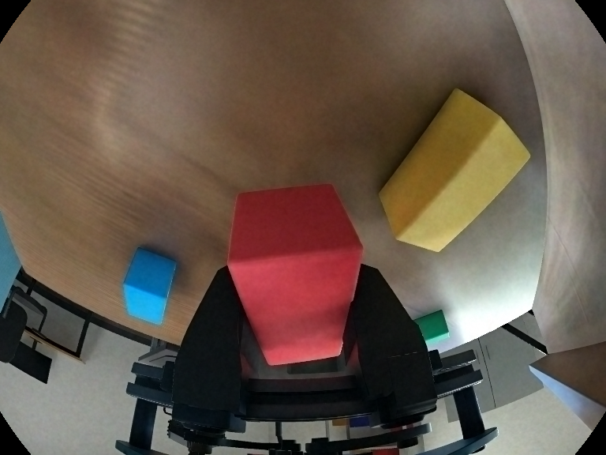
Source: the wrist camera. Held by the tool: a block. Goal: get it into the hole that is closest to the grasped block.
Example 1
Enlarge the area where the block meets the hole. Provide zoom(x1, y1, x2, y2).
zoom(120, 175, 400, 455)
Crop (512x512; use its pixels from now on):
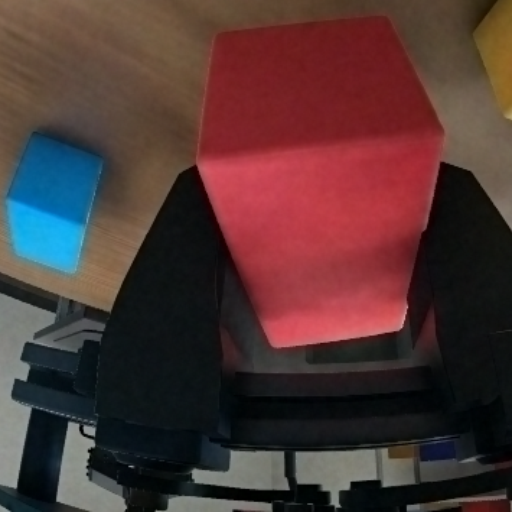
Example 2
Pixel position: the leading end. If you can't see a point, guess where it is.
(328, 285)
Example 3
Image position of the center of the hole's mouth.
(356, 312)
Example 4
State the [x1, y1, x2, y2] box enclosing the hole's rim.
[304, 262, 413, 364]
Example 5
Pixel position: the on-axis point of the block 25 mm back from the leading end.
(323, 226)
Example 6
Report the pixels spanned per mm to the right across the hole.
3.4
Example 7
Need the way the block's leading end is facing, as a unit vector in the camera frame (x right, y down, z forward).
[0.03, 0.78, 0.63]
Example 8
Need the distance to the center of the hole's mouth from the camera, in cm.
13.5 cm
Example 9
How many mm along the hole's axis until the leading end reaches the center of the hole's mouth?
28 mm
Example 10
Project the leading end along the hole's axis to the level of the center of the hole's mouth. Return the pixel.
(331, 314)
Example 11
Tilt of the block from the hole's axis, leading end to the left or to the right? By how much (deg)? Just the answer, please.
1° right
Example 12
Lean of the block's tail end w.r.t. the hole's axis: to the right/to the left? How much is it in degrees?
1° left
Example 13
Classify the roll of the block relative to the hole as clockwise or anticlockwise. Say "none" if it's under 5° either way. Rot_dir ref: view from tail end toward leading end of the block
Anticlockwise
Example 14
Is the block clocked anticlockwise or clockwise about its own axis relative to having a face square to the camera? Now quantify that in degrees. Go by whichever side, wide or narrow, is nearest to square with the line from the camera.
3° anticlockwise
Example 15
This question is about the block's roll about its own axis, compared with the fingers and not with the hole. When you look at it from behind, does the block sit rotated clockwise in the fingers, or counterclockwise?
counterclockwise
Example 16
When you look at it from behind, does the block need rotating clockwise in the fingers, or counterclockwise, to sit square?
clockwise
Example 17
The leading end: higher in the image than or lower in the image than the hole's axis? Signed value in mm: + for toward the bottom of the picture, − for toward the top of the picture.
1
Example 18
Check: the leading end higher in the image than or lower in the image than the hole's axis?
Lower
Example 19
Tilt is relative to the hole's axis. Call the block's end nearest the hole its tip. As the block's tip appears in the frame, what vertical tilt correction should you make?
Tip tilted up
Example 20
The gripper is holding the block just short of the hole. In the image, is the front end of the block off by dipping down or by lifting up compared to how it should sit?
down
